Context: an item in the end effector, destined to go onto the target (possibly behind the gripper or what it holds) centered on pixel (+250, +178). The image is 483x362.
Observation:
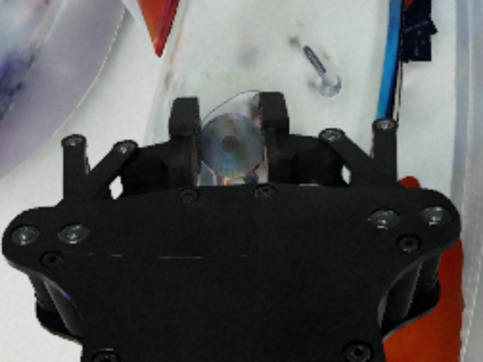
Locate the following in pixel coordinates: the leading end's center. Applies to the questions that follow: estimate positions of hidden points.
(232, 149)
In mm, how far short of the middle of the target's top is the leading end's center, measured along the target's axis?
Unclear when looking along the axis: roughly 11 to 30 mm. A side view would settle it.
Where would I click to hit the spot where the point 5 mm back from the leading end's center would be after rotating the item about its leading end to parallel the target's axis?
(229, 147)
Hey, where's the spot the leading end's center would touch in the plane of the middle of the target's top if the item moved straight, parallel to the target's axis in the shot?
(243, 159)
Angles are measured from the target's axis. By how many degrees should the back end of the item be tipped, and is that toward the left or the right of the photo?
7°, toward the left.
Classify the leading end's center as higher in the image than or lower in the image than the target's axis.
higher
